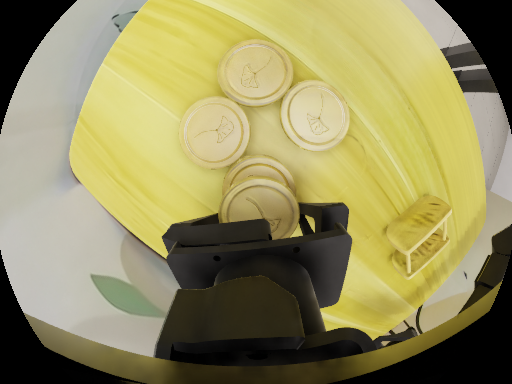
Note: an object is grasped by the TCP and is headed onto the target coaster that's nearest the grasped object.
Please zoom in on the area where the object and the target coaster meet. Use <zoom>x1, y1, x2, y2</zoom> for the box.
<zoom>210, 100, 370, 260</zoom>
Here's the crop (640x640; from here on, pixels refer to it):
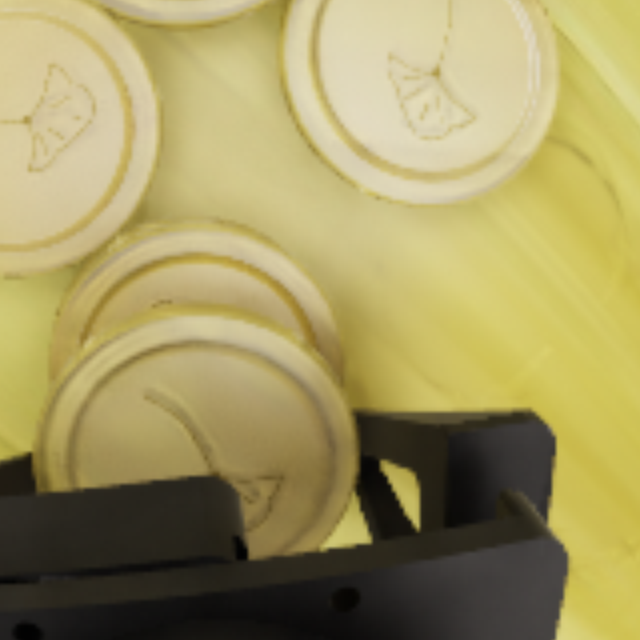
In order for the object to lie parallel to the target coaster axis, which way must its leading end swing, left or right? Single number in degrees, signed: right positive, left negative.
+1
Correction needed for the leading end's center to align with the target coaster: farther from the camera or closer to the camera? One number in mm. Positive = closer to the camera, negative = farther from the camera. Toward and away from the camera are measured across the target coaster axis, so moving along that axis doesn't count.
+15.5
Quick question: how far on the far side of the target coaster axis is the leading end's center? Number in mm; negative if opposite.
+15.5
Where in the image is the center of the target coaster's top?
(197, 376)
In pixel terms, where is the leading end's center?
(196, 454)
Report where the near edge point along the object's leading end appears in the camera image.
(194, 299)
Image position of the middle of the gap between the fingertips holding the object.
(198, 453)
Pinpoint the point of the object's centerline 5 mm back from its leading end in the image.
(196, 463)
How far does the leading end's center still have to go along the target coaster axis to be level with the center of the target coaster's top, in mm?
Can't tell exactly at this size: roughly 6 to 26 mm. A closer look would help.
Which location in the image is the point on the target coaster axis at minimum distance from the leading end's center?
(197, 397)
